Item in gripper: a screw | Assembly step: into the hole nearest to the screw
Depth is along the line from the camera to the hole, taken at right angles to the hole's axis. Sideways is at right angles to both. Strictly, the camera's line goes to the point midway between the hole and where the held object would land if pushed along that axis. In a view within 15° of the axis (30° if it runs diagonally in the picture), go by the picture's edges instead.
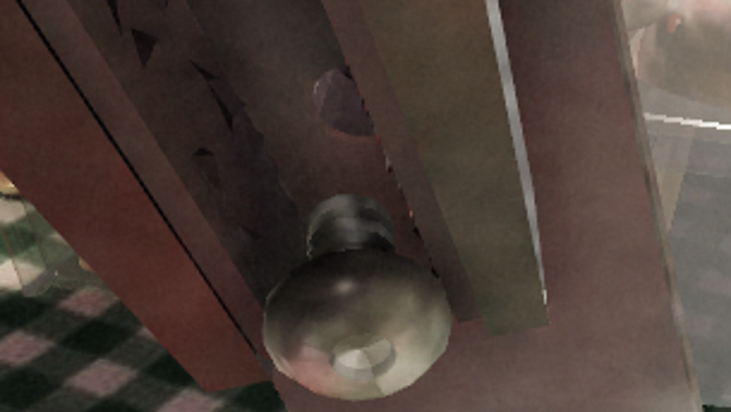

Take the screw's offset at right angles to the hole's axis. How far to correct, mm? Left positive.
1.9 mm
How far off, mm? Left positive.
-1.9 mm
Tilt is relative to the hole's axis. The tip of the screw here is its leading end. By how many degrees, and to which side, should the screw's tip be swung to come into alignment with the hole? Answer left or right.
9.6 degrees, right
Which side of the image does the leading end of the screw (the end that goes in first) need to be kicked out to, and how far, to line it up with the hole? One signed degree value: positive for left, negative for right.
-9.6°
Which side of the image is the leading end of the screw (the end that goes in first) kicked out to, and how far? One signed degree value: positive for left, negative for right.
9.6°
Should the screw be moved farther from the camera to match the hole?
No
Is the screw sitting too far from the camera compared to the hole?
Yes
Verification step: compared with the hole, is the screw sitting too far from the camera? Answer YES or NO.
YES
